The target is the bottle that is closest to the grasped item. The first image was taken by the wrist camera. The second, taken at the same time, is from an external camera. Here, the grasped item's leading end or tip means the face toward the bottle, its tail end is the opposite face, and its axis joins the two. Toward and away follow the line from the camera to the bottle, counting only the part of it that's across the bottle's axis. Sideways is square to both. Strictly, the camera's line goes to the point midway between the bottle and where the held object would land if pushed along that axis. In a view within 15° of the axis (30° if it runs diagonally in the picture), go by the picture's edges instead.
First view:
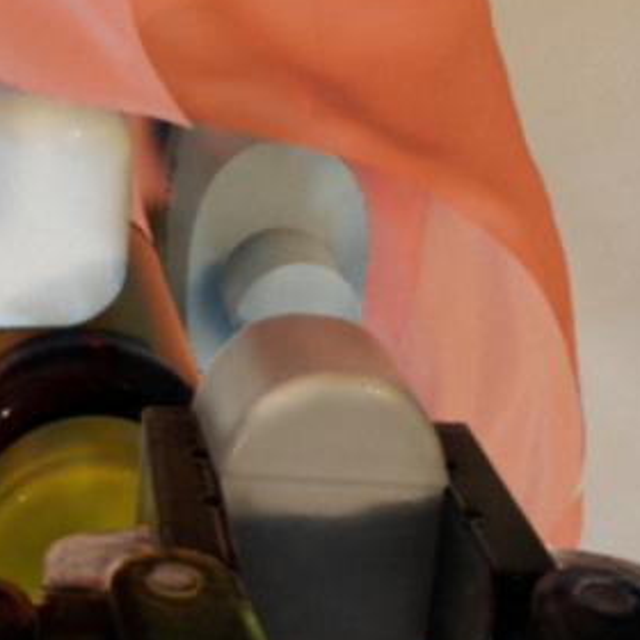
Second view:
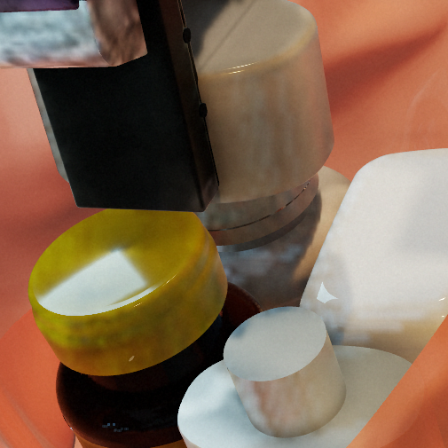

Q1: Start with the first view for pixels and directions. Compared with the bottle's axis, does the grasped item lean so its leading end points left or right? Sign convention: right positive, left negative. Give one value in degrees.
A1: 0
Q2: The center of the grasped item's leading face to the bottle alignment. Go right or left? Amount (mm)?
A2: right, 9.7 mm
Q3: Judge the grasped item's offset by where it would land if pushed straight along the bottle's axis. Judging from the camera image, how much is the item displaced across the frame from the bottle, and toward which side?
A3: 9.7 mm toward the left
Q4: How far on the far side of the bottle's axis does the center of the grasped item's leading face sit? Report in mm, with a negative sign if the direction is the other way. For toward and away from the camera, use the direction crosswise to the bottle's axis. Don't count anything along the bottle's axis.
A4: 2.3
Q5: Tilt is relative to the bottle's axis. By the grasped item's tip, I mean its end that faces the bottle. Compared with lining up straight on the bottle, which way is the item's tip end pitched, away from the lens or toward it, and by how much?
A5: Away from the lens, 7°
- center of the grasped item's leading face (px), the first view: [290, 486]
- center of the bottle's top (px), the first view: [297, 320]
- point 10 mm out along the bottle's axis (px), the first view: [312, 351]
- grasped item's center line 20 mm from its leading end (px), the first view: [320, 567]
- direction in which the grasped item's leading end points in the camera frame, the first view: [0.02, -0.26, 0.96]
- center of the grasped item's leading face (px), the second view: [191, 151]
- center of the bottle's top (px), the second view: [274, 342]
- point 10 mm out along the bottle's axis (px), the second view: [257, 298]
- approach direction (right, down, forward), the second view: [0.32, 0.73, 0.60]
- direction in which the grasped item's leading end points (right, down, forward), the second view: [0.20, 0.76, 0.62]
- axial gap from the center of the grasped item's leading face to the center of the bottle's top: 34.3 mm
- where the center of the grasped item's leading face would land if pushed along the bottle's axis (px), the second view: [254, 311]
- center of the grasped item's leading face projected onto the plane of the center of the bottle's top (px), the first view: [241, 358]
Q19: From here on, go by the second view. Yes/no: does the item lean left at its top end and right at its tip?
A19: no
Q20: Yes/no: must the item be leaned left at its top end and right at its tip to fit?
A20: yes
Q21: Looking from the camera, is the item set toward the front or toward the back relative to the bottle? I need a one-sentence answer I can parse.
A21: It is set toward the back.
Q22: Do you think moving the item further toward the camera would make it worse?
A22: No
